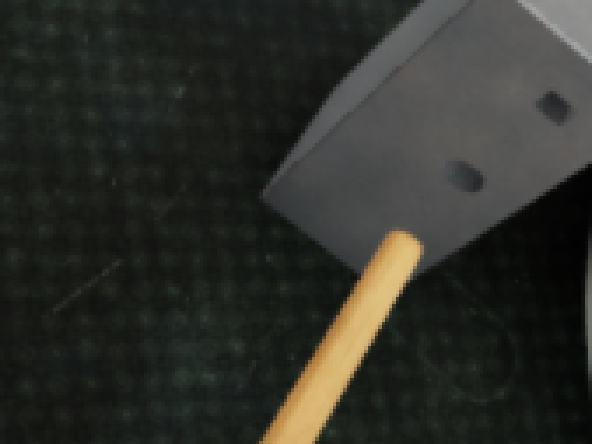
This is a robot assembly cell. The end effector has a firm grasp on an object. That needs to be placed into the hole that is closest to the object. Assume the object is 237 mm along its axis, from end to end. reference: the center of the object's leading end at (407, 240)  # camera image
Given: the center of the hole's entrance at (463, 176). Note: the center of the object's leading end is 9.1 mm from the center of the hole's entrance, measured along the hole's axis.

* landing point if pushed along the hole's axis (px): (435, 193)
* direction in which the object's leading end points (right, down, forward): [0.43, -0.74, 0.52]
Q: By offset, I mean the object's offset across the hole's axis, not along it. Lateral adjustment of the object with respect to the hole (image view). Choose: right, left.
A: Right
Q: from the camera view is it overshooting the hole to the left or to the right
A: to the left
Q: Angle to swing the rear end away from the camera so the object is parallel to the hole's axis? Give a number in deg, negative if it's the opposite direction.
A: 0
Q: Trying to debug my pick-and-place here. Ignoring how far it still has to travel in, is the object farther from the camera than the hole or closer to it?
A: Farther
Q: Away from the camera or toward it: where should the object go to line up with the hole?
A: Toward it
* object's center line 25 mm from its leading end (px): (322, 382)
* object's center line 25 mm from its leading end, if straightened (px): (321, 381)
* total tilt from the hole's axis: 1°
